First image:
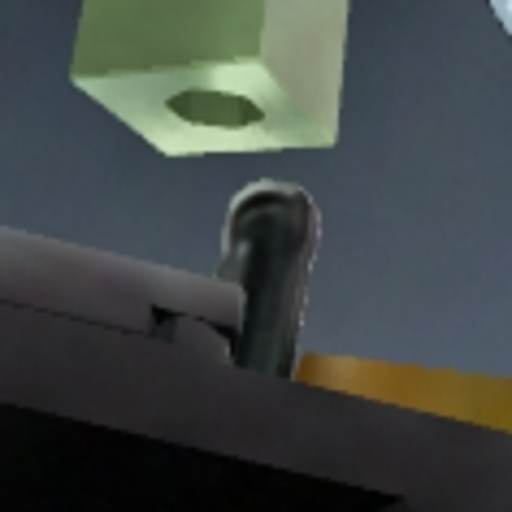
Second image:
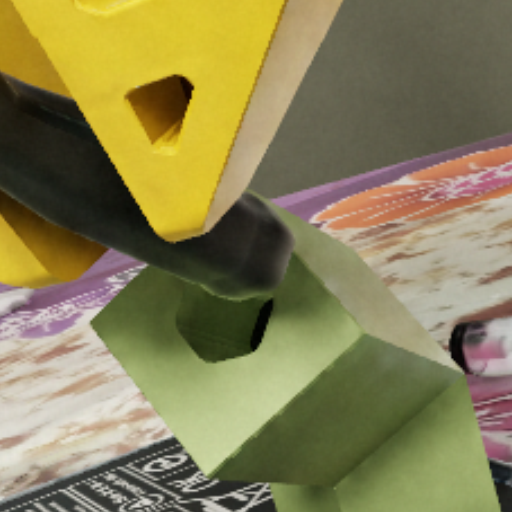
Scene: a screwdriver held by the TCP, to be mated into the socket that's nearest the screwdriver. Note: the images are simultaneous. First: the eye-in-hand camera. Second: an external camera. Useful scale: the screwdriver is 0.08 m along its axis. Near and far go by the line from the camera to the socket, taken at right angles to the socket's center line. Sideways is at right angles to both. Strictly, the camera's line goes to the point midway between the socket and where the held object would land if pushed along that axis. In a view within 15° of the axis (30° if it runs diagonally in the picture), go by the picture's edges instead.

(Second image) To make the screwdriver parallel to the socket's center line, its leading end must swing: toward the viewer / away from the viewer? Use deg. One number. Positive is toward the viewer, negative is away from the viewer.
-7
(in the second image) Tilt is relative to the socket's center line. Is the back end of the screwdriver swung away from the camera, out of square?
Yes
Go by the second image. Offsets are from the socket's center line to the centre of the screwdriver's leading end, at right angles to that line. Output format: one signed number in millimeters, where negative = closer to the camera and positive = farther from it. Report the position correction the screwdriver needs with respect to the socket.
5.4
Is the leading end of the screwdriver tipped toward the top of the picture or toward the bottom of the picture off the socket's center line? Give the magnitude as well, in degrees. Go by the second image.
1° down
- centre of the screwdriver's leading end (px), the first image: [279, 191]
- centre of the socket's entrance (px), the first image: [214, 109]
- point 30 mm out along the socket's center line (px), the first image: [180, 369]
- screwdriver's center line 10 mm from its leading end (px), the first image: [262, 276]
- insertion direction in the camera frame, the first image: [0.13, -0.94, 0.32]
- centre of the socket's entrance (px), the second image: [223, 311]
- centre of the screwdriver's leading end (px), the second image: [258, 257]
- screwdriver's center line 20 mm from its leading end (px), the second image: [154, 205]
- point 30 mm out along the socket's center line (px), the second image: [95, 267]
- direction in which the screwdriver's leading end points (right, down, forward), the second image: [0.56, 0.16, 0.81]
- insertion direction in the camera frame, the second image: [0.47, 0.09, 0.88]
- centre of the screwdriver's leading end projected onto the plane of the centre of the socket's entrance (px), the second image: [290, 272]
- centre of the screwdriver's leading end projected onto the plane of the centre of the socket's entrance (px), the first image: [288, 111]
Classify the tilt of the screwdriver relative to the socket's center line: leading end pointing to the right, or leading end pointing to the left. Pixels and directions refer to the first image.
right
